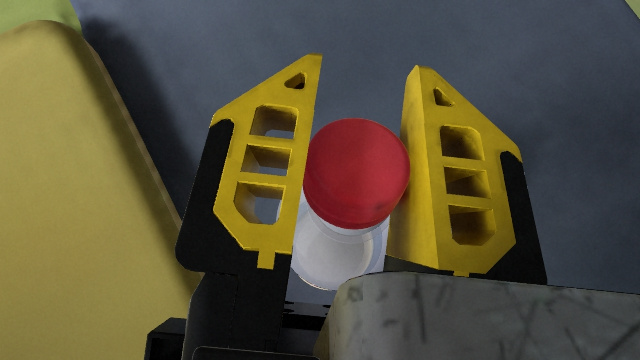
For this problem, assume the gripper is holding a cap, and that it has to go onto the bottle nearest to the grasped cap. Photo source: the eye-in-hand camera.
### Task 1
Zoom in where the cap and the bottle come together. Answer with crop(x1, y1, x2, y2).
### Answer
crop(250, 80, 440, 270)
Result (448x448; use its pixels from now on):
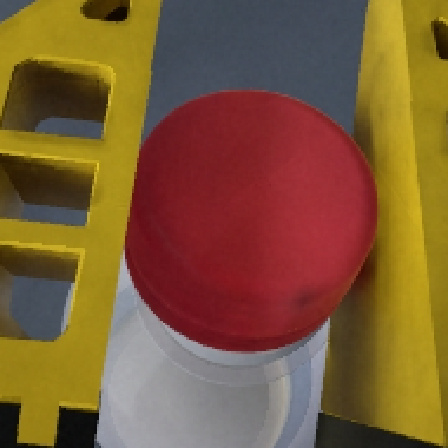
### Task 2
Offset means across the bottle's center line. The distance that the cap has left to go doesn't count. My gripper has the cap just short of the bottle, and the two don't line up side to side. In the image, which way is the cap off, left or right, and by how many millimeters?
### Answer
Left, 2 mm
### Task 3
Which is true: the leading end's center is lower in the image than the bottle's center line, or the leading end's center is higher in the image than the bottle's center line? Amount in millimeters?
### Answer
0 mm
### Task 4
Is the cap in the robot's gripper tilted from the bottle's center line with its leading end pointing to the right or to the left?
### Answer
Left
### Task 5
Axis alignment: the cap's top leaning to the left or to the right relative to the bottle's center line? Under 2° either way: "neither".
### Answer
Right
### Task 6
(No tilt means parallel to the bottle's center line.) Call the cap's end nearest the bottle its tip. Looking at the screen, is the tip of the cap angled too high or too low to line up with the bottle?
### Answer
Too low
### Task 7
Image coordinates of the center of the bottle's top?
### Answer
(246, 259)
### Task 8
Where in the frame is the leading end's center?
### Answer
(237, 247)
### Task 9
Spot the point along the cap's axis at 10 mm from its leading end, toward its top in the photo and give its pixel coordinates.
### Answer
(249, 210)
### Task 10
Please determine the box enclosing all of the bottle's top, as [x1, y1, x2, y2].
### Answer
[146, 164, 345, 358]
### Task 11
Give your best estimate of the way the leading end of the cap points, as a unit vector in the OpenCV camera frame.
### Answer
[-0.10, 0.48, 0.87]
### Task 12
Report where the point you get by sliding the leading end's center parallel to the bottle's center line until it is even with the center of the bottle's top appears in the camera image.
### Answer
(234, 256)
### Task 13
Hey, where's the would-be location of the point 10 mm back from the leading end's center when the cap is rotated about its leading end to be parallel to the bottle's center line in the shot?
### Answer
(243, 229)
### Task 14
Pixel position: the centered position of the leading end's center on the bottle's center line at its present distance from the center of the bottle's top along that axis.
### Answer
(250, 250)
